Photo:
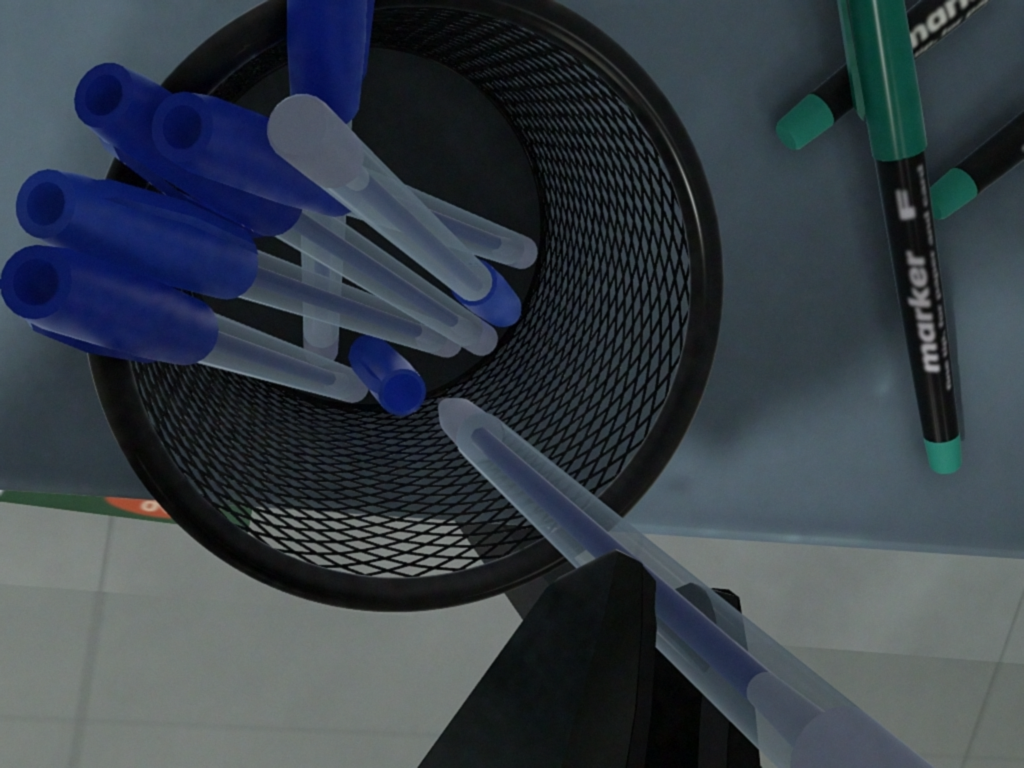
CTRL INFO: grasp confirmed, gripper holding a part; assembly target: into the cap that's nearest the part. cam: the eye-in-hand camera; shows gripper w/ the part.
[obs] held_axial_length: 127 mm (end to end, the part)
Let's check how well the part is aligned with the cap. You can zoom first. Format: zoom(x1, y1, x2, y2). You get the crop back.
zoom(320, 280, 530, 490)
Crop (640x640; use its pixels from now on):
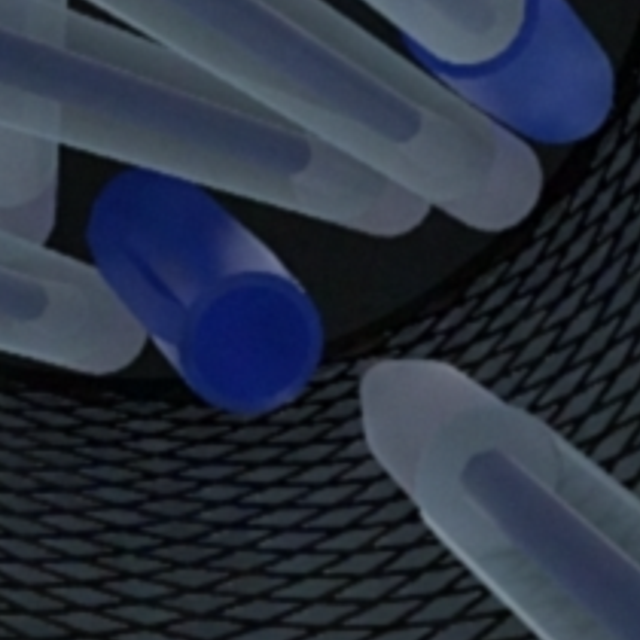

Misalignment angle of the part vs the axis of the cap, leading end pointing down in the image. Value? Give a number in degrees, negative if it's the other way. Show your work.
Leading end at [360, 364]
30 mm back along its center line: [520, 505]
If it were straight, that would be at [504, 521]
The difference has a component of 13.7 px up in the image
At about 20.1 px/mm, that's 13.7 / 20.1 = 0.7 mm
Its rear end leans asin(0.7 / 30) = 1° that way, so its leading end points down in the image
So: 1

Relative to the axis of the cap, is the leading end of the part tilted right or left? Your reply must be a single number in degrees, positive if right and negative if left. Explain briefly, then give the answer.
Leading end at [360, 364]
30 mm back along its center line: [520, 505]
If it were straight, that would be at [504, 521]
The difference has a component of 15.4 px right
At about 20.36 px/mm, that's 15.4 / 20.36 = 0.8 mm
Its rear end leans asin(0.8 / 30) = 2° that way, so its leading end points left
So: -2

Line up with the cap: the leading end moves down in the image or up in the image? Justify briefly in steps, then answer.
Leading end at [360, 364], cap at [251, 343]
Gap along the axis ≈ 26.3 mm
Pushed straight in, it lands at [266, 260]
Its miss has a component of 81.2 px up in the image
Scale that way ≈ 15.34 px/mm
Offset = 81.2 / 15.34 = 5.3 mm
So: down
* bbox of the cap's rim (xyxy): [192, 285, 309, 399]
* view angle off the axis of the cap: 18 deg
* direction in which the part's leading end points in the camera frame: [-0.31, -0.21, 0.93]
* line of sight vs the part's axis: 20 deg
